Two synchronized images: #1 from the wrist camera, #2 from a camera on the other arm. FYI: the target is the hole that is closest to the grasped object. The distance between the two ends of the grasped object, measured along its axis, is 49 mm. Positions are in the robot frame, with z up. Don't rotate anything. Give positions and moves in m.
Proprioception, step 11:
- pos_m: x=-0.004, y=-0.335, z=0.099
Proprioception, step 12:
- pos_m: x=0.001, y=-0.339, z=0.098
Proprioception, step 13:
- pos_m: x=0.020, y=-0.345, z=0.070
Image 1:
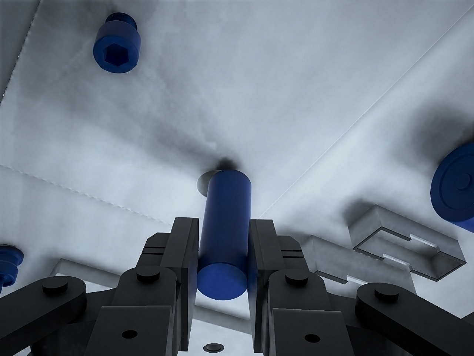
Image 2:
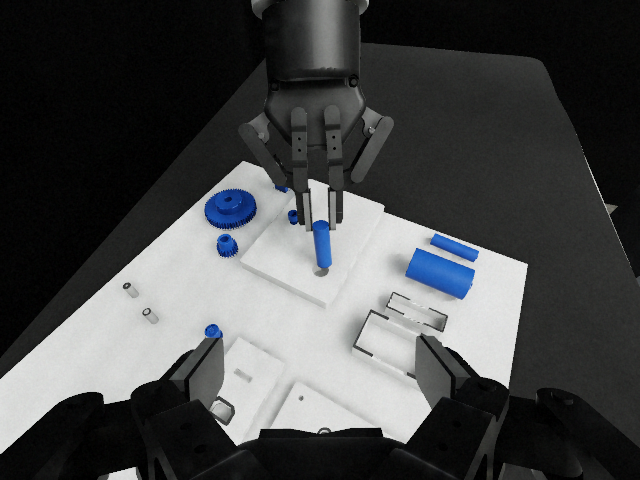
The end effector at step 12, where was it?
x=0.001, y=-0.339, z=0.098
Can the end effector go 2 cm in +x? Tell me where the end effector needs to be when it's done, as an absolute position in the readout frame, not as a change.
x=0.040, y=-0.345, z=0.070
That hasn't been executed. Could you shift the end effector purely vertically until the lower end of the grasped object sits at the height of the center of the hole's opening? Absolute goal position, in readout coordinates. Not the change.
x=0.020, y=-0.345, z=0.065
